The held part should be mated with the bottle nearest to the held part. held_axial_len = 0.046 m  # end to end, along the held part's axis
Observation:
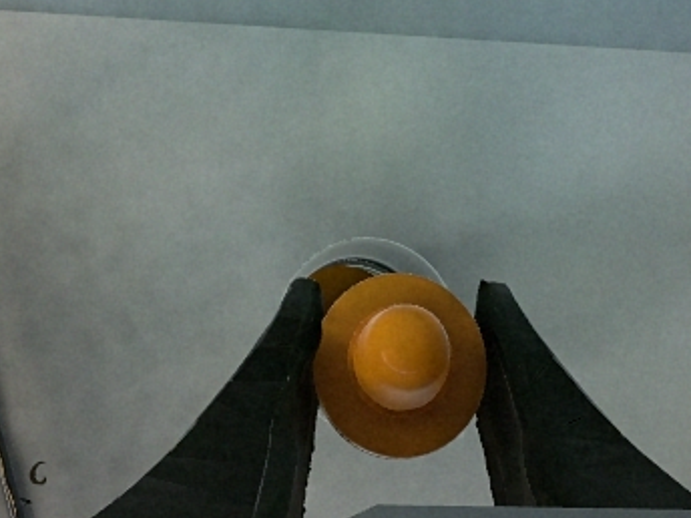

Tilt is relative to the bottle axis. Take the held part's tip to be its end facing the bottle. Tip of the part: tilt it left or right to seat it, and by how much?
Right by 5°
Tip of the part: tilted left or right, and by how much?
Left by 5°
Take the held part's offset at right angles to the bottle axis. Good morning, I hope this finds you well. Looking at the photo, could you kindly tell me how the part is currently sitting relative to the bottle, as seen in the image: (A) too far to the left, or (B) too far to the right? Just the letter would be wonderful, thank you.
B
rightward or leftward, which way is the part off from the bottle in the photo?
rightward
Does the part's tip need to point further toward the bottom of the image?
No
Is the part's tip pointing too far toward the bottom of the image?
Yes
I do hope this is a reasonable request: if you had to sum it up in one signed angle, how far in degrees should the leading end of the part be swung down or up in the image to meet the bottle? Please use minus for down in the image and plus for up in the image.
+6°
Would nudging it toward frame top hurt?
No
